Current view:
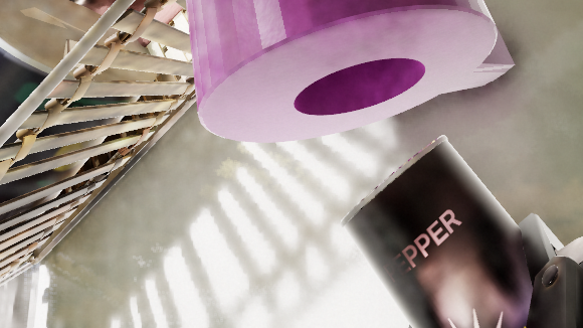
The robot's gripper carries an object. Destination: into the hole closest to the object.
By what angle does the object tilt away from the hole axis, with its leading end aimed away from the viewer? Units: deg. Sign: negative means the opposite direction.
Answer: -2
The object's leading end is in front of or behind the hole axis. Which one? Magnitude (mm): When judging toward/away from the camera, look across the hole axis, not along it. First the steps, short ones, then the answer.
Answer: Leading end at (394, 177), hole at (362, 89)
Gap along the axis ≈ 28.4 mm
Pushed straight in, it lands at (370, 97)
Its miss has a component of 10.3 px away from the viewer
Scale that way ≈ 0.92 px/mm
Offset = 10.3 / 0.92 = 11.2 mm
Answer: Behind, 11.2 mm
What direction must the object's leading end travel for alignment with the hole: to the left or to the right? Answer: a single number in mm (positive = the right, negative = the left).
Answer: -1.7
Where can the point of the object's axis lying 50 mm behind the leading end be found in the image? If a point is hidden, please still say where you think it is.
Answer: (500, 318)
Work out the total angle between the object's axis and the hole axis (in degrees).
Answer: 20 deg
